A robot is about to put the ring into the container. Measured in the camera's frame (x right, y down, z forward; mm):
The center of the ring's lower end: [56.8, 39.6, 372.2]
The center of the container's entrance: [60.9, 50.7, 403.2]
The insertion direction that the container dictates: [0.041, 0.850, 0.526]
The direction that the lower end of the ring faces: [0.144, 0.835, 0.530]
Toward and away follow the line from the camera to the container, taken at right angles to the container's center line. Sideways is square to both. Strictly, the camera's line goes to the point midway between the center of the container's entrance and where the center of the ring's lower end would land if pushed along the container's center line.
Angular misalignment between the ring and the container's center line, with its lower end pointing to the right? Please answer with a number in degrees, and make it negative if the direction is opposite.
6

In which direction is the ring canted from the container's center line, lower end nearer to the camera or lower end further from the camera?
further

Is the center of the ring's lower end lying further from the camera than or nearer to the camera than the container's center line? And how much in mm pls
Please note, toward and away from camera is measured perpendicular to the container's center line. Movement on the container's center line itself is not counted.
20.7 mm nearer
